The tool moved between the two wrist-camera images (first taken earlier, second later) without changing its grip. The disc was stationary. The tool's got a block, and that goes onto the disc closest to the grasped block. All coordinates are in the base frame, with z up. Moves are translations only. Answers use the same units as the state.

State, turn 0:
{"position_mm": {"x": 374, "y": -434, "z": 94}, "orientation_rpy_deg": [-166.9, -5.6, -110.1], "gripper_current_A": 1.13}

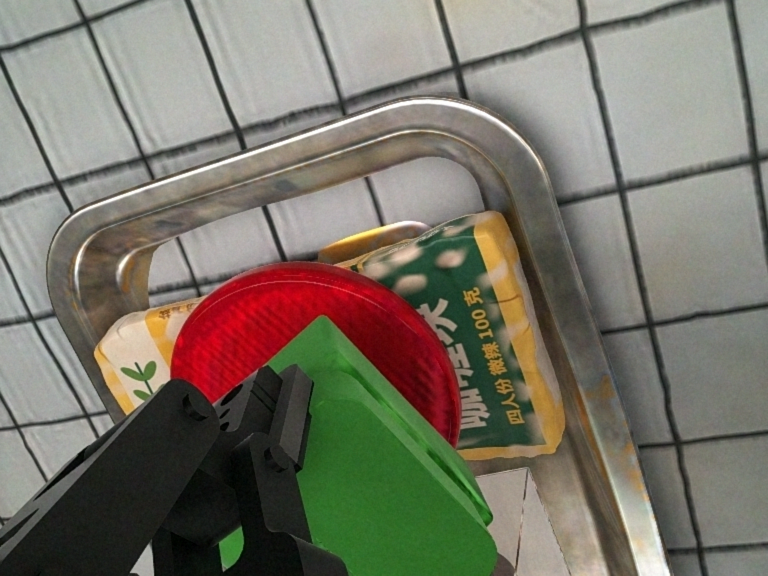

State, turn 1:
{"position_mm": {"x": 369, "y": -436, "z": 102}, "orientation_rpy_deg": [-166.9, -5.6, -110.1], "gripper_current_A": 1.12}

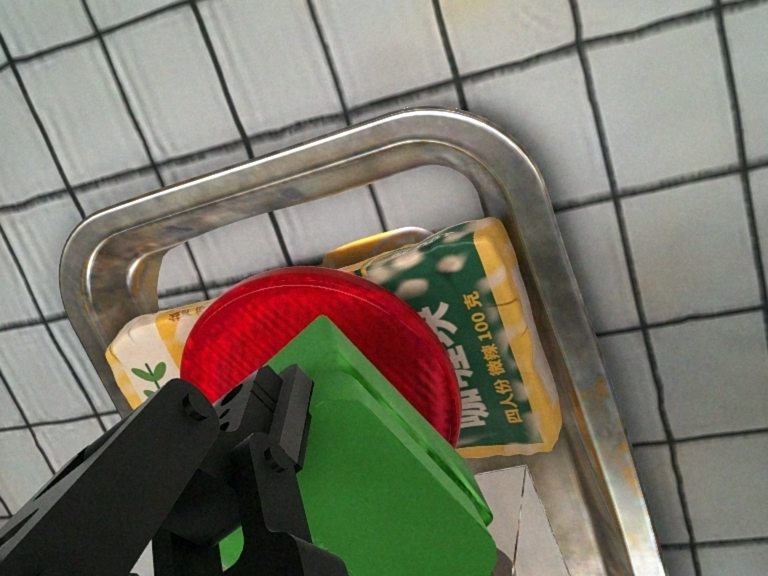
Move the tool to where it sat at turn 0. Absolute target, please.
{"x": 374, "y": -434, "z": 94}

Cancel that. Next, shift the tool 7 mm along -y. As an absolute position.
{"x": 369, "y": -443, "z": 102}
